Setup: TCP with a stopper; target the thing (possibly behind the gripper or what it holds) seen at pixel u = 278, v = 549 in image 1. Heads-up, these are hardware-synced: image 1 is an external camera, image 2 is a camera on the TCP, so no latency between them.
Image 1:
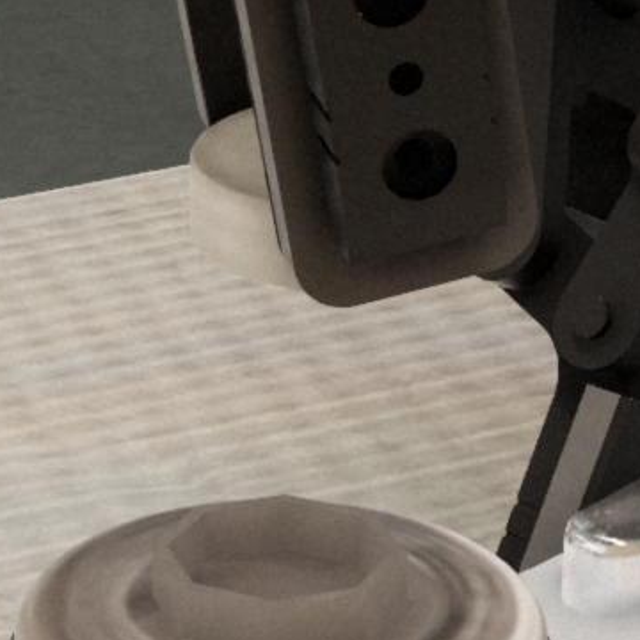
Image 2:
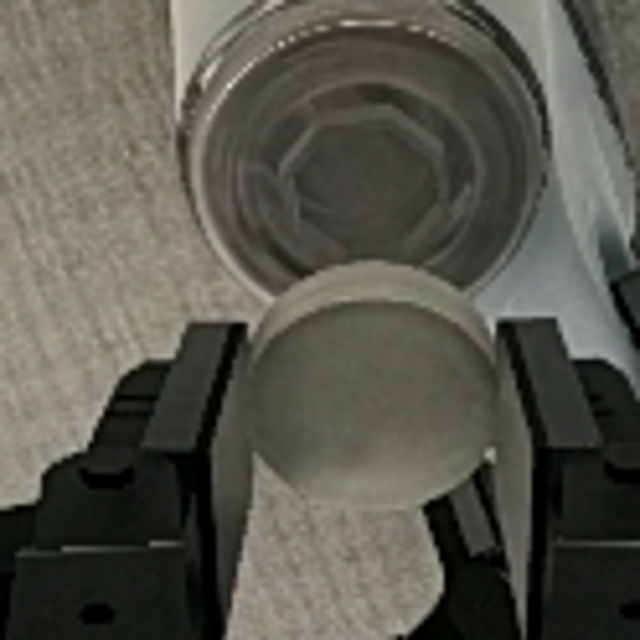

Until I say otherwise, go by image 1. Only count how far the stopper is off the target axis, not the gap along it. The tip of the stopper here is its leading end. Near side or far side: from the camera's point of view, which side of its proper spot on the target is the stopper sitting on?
Far side
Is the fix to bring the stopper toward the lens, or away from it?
Toward the lens, 2 mm.
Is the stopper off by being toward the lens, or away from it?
Away from the lens, 2 mm.
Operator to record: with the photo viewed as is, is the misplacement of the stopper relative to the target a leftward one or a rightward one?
Rightward
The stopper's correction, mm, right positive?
-7 mm
